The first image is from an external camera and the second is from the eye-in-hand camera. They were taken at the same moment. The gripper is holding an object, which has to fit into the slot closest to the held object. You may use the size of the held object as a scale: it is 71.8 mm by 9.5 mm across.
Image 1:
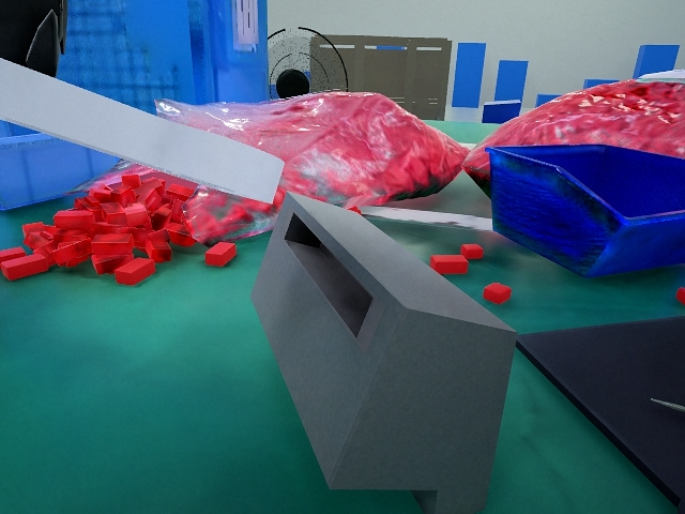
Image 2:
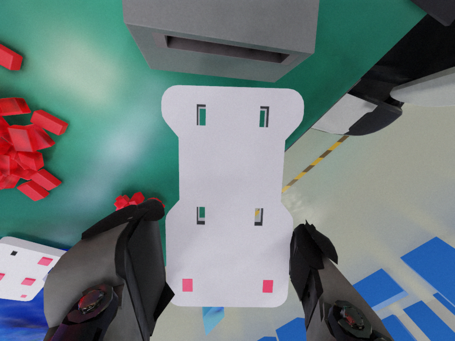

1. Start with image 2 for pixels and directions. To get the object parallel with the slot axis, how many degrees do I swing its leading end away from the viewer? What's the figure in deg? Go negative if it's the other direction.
-2
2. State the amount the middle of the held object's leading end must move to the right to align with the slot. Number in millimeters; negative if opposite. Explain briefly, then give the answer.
Leading end at (233, 90), slot at (230, 51)
Gap along the axis ≈ 27.7 mm
Pushed straight in, it lands at (234, 30)
Its miss has a component of 3.7 px to the right
Scale that way ≈ 1.82 px/mm
Offset = 3.7 / 1.82 = 2.0 mm
Final answer: -2.0
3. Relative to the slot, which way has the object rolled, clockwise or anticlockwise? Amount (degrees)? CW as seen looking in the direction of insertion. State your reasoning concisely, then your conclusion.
Across its leading end, its midline runs from (171, 88) to (294, 92)
Matched to the slot, that would run from (168, 83) to (288, 96)
So it's rolled about 12° anticlockwise
Final answer: Anticlockwise, 12°
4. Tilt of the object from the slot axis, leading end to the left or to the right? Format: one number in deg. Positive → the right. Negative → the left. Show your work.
Leading end at (233, 90)
50 mm back along its center line: (230, 183)
If it were straight, that would be at (231, 183)
The difference has a component of 0.6 px to the left
At about 1.76 px/mm, that's 0.6 / 1.76 = 0.3 mm
Its rear end leans asin(0.3 / 50) = 0° that way
Final answer: 0
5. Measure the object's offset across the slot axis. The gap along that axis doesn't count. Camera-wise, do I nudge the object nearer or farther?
farther
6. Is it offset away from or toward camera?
Toward
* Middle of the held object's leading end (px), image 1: (249, 180)
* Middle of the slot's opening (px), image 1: (318, 261)
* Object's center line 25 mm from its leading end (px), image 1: (156, 148)
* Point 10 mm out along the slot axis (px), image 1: (288, 254)
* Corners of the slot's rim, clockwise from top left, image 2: (164, 35), (290, 54), (280, 63), (167, 47)
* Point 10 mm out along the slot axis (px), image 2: (230, 69)
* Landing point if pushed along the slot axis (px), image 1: (336, 207)
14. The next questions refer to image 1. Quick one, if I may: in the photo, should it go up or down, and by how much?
Down, 17.5 mm
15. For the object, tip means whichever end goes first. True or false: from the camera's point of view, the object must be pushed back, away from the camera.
True
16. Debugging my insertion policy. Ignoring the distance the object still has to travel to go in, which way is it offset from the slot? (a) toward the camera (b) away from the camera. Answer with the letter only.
a
